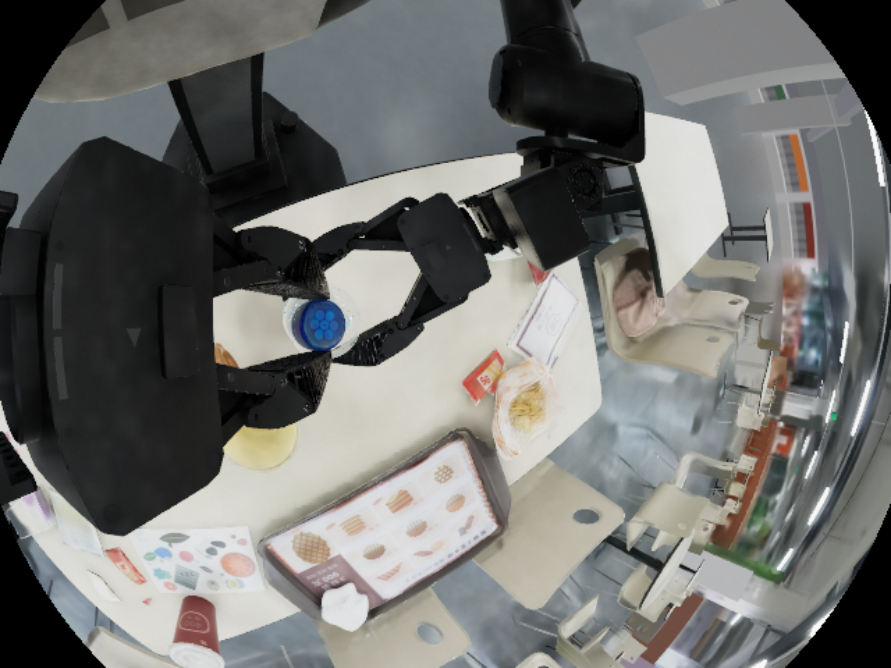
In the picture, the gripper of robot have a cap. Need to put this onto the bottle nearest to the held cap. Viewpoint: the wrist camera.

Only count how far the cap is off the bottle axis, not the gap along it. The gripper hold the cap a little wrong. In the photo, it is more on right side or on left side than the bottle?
Left side
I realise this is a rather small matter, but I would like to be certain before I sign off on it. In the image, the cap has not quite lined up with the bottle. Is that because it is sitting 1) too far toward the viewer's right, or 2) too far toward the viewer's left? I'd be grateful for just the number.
2
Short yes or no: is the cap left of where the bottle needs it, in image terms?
Yes
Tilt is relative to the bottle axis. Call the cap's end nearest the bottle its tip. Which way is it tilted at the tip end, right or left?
left
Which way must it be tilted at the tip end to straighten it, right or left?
right
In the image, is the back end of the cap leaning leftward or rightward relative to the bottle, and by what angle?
Rightward, 16°
